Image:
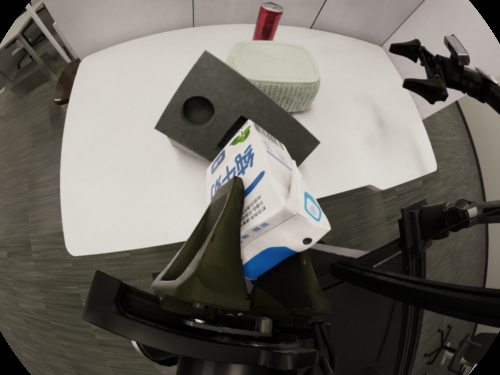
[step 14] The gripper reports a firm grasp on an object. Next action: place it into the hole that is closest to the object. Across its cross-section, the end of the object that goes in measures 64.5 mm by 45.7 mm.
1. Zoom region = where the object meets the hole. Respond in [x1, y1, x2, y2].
[90, 10, 400, 320]
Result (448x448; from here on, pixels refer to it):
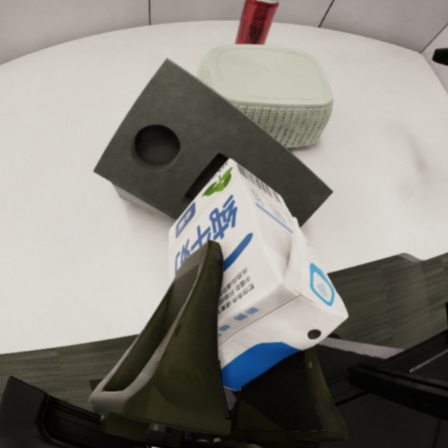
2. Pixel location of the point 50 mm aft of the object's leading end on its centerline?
[232, 256]
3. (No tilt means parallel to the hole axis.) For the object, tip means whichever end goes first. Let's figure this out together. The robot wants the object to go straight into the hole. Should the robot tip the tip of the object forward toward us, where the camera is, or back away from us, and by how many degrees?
Back away from us, 2.6 degrees.
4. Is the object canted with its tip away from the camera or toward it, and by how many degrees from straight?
Tip toward the camera, 2.6°
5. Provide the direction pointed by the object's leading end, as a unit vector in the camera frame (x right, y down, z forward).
[-0.12, -0.61, 0.78]
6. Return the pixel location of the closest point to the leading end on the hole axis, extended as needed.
[232, 242]
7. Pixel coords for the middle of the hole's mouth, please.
[216, 189]
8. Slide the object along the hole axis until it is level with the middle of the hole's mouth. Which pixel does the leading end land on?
[210, 166]
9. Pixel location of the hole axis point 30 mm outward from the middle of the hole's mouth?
[220, 200]
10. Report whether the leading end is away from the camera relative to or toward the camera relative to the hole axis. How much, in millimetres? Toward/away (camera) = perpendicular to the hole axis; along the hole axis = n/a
Toward, 25.9 mm
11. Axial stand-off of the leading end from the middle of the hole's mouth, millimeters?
Unclear from this far: roughly 79 to 110 mm. A closer look would settle it.
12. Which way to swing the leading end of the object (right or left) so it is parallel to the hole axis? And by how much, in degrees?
Left, 2.8°
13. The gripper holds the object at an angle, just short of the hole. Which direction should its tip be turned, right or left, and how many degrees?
Left, 2.8 degrees
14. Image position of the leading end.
[223, 210]
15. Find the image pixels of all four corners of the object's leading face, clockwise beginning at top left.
[229, 155], [278, 194], [218, 256], [170, 227]
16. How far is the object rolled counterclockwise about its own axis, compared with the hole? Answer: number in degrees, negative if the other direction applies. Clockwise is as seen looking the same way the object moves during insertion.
-0.9
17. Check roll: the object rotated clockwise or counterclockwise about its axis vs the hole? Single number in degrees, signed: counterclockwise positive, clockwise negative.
-0.9
